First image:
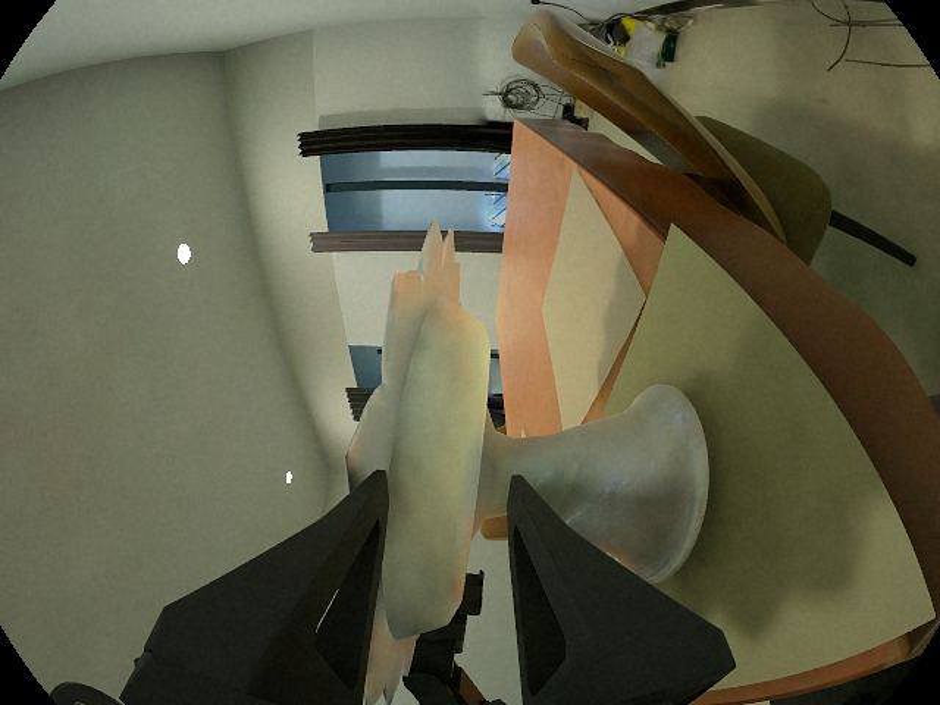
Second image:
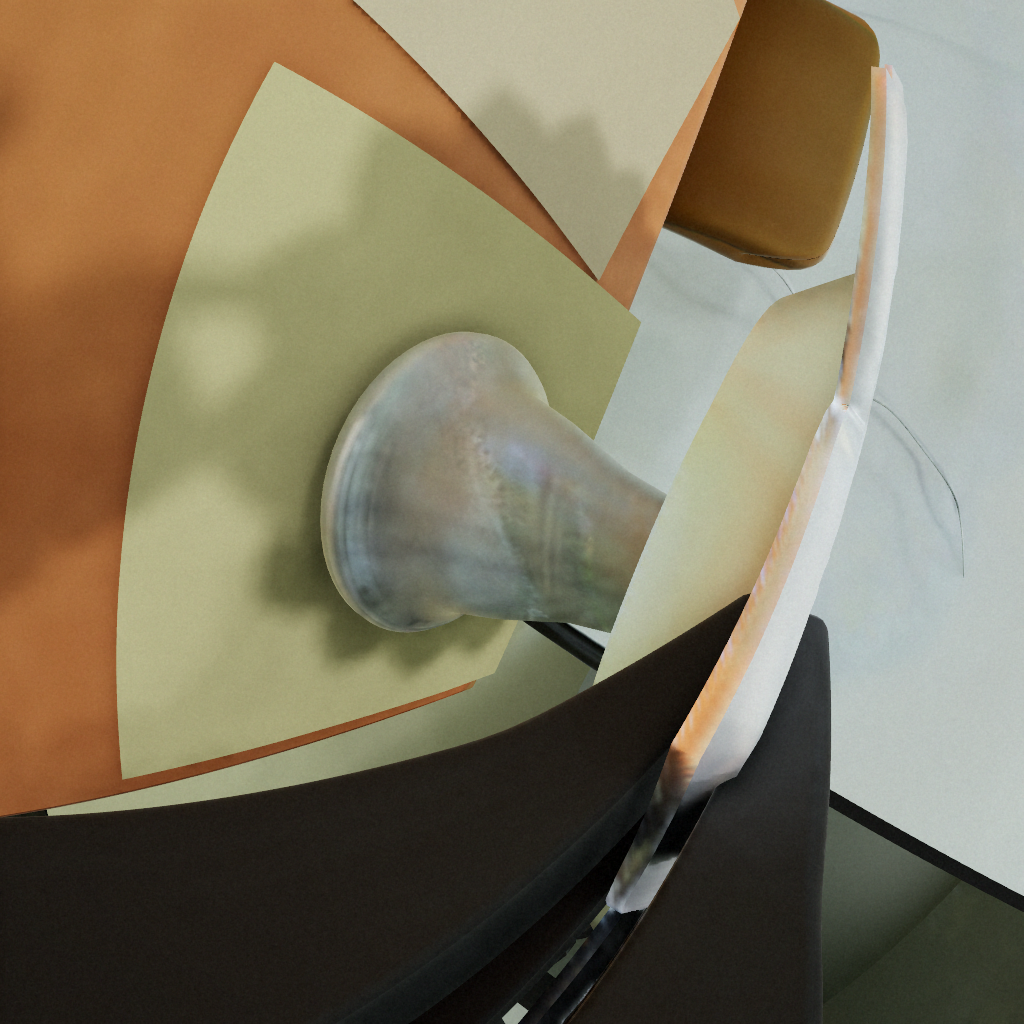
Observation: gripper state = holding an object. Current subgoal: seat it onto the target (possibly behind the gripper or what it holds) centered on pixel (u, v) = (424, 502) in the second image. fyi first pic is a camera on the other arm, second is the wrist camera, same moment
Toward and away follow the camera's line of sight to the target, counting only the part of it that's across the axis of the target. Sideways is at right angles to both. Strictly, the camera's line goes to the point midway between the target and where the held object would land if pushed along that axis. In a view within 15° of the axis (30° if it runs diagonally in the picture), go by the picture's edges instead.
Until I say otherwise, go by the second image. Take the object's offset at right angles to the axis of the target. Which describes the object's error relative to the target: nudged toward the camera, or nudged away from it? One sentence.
It's nudged toward the camera.
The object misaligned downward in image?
No
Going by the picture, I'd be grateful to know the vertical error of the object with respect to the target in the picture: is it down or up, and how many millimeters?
Up, 12 mm
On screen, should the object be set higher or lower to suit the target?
lower
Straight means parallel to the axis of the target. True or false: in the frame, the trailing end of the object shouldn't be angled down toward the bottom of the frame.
False
